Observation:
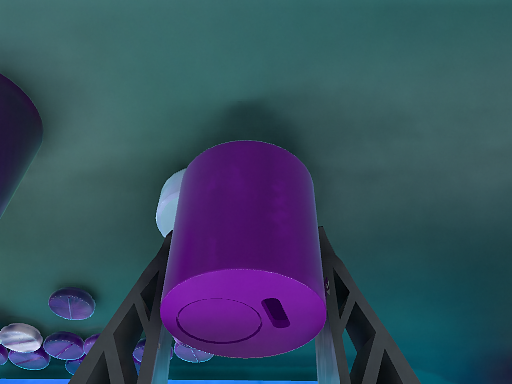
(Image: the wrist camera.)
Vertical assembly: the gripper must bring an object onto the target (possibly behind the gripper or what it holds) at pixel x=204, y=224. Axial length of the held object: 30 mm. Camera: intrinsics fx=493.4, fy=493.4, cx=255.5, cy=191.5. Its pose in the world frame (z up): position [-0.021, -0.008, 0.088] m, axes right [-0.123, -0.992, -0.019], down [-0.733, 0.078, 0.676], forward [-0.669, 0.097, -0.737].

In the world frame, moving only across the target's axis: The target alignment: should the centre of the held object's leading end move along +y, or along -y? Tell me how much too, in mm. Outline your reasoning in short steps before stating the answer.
Move right ≈ -8.7 mm, along [-0.23, -0.97, 0.00]
Move to the far side ≈ 15.6 mm, along [-0.97, 0.23, 0.00]
y: -8.7 × -0.97 + 15.6 × 0.23 = 12.0 mm
Final answer: 12.0 mm +y
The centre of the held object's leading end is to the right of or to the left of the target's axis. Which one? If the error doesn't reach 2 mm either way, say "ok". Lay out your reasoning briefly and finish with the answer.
Leading end at [247, 191], target at [204, 224]
Gap along the axis ≈ 4.2 mm
Pushed straight on, it lands at [248, 177]
Its miss has a component of 38.9 px right
Scale that way ≈ 4.47 px/mm
Offset = 38.9 / 4.47 = 8.7 mm
Final answer: right
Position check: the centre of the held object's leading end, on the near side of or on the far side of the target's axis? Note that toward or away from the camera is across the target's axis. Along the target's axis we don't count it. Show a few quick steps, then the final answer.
Leading end at [247, 191], target at [204, 224]
Gap along the axis ≈ 4.2 mm
Pushed straight on, it lands at [248, 177]
Its miss has a component of 50.0 px to the near side
Scale that way ≈ 3.21 px/mm
Offset = 50.0 / 3.21 = 15.6 mm
Final answer: near side
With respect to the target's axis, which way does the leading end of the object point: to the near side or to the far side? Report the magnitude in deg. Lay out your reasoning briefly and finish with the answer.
Leading end at [247, 191]
30 mm back along its center line: [243, 318]
If it were straight, that would be at [241, 315]
The difference has a component of 3.4 px to the far side
At about 3.47 px/mm, that's 3.4 / 3.47 = 1.0 mm
Its tail end leans asin(1.0 / 30) = 2° that way, so its leading end points to the near side
Final answer: 2° to the near side
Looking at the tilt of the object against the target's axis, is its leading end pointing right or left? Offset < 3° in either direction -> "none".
none
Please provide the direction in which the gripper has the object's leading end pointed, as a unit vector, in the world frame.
[0.04, 0.01, -1.00]
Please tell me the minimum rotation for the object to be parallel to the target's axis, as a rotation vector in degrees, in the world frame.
[0, 2, 0]
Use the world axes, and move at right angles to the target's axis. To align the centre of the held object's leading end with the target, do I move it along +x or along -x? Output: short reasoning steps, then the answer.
Move right ≈ -8.7 mm, along [-0.23, -0.97, 0.00]
Move to the far side ≈ 15.6 mm, along [-0.97, 0.23, 0.00]
x: -8.7 × -0.23 + 15.6 × -0.97 = -13.1 mm
Final answer: -x
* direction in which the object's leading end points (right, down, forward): [0.01, -0.70, 0.71]
